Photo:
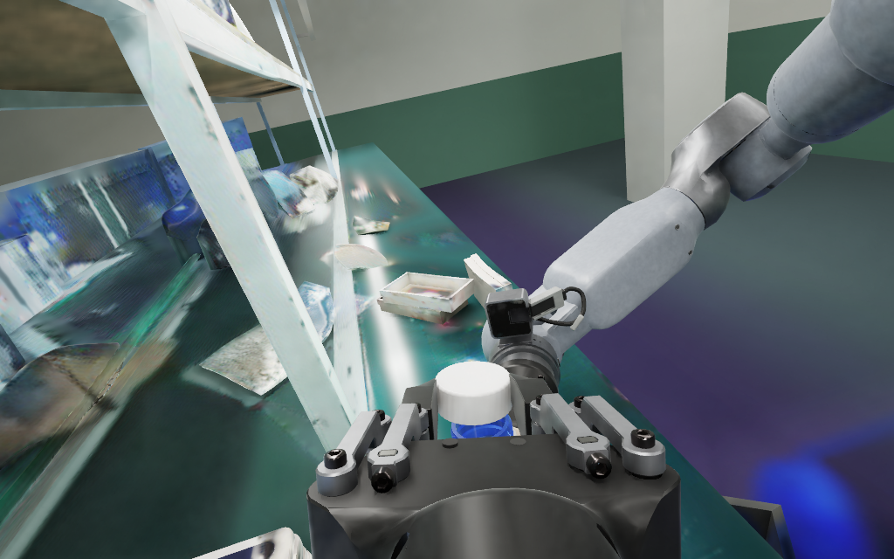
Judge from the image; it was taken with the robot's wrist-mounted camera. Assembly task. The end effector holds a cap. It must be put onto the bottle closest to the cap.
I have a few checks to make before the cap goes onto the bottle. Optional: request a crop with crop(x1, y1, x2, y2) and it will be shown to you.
crop(390, 330, 550, 490)
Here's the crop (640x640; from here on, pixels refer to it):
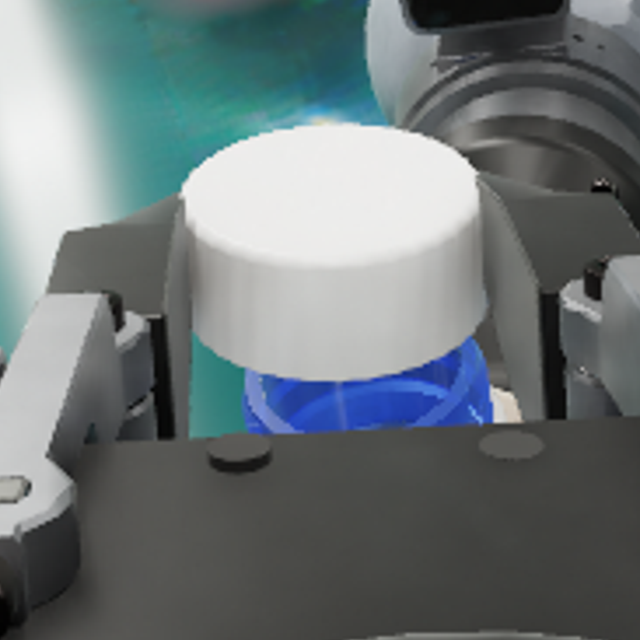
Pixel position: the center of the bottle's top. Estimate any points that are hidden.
[359, 364]
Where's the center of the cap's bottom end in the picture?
[336, 299]
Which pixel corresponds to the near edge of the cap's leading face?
[357, 382]
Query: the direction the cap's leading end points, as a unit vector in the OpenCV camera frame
[0.07, 0.97, 0.24]
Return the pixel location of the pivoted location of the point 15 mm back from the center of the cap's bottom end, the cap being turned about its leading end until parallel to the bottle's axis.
[314, 199]
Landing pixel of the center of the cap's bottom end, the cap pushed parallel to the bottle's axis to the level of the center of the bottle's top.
[357, 398]
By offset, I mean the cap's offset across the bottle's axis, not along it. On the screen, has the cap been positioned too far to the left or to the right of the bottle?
It has been positioned too far to the left.
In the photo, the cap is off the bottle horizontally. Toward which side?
The left side
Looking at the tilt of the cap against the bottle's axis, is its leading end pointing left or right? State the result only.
Left
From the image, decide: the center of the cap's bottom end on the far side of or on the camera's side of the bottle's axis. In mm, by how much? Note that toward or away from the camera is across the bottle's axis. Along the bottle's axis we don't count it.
Camera's side, 6 mm
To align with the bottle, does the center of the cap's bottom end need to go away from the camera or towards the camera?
Away
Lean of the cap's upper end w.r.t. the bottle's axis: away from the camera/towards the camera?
Away
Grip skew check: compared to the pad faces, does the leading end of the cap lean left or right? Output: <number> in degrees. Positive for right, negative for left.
0
